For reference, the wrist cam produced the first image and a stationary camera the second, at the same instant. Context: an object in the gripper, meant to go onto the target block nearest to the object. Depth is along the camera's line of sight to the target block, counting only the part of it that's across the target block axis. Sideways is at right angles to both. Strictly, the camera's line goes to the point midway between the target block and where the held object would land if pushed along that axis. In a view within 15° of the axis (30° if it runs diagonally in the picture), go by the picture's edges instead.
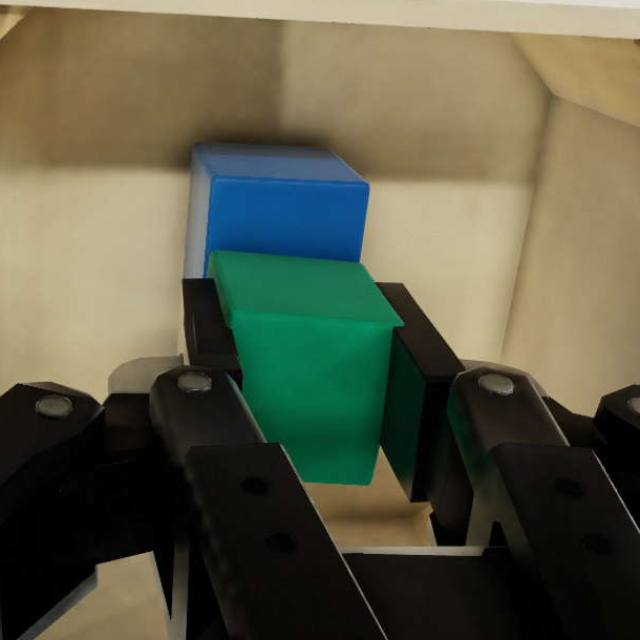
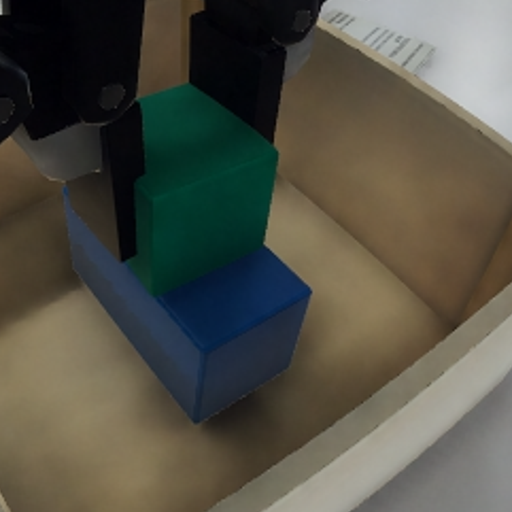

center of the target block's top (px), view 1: (275, 333)
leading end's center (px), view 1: (275, 330)
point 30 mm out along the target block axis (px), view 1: (307, 410)
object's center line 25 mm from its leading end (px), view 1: (301, 394)
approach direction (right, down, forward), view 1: [-0.07, -0.34, 0.94]
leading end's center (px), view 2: (175, 228)
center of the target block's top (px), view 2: (178, 233)
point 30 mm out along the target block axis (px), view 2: (179, 126)
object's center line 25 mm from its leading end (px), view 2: (176, 142)
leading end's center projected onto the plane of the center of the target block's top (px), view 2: (175, 231)
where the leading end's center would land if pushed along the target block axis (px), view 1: (274, 328)

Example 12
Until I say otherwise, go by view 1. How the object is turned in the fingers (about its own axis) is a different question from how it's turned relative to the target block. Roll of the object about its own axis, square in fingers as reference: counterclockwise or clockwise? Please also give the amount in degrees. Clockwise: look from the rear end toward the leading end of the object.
clockwise, 5.1°

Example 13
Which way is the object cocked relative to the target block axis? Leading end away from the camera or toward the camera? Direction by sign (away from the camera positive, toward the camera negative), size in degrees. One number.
-0.5

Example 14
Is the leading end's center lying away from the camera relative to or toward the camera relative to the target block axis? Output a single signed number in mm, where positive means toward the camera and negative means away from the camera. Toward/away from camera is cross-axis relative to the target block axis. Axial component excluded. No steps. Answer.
1.0

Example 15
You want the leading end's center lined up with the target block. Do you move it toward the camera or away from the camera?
away

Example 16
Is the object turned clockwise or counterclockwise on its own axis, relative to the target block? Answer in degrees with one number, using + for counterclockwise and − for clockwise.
-3.5

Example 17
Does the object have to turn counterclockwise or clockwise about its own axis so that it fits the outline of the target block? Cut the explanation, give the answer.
counterclockwise

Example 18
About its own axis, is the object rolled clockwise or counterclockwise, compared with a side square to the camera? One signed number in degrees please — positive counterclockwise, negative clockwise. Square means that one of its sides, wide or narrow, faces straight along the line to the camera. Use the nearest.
-29.2

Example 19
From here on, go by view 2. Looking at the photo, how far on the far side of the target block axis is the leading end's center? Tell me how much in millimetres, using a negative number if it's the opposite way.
0.6
